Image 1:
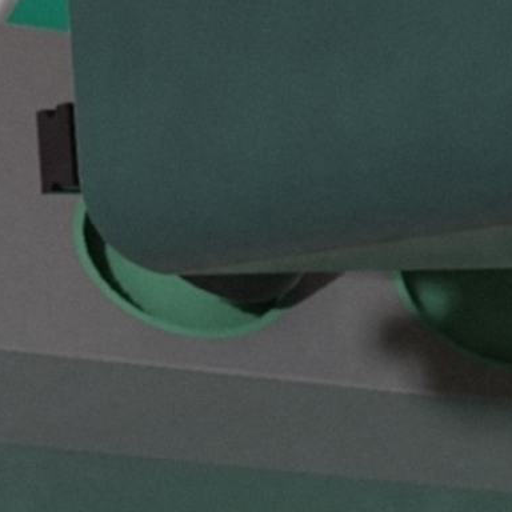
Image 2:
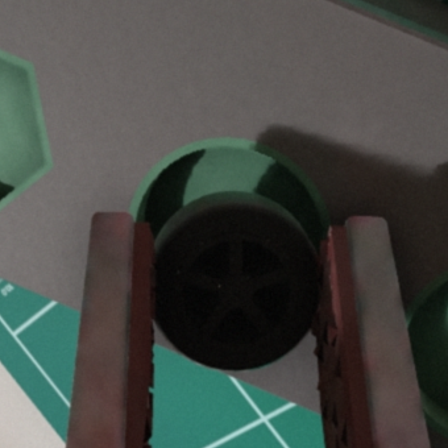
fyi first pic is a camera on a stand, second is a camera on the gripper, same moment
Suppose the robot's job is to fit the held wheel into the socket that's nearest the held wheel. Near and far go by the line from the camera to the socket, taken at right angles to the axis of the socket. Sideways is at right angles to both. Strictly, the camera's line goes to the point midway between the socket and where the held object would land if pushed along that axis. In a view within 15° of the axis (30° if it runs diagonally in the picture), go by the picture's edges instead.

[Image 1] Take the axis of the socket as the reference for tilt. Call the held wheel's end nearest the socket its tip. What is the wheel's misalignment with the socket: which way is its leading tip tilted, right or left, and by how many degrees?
Left, 6 degrees
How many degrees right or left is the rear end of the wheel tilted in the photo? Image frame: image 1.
6° right.
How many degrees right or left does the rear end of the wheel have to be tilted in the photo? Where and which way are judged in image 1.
6° left.
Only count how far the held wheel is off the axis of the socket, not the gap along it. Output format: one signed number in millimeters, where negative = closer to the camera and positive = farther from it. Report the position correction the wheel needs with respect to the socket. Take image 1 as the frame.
1.6
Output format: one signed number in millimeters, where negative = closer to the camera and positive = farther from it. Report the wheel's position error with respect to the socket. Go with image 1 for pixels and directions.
-1.6
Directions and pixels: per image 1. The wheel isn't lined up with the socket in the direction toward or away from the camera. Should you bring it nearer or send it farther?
Farther
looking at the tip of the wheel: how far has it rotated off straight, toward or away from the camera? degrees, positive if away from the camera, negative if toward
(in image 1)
-10°
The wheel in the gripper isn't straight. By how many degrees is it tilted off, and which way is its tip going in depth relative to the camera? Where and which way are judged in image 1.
10°, tip toward the camera
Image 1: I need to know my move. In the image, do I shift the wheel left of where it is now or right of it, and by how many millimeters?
Left of it, 3.1 mm
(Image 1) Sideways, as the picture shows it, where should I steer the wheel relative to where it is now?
Further left
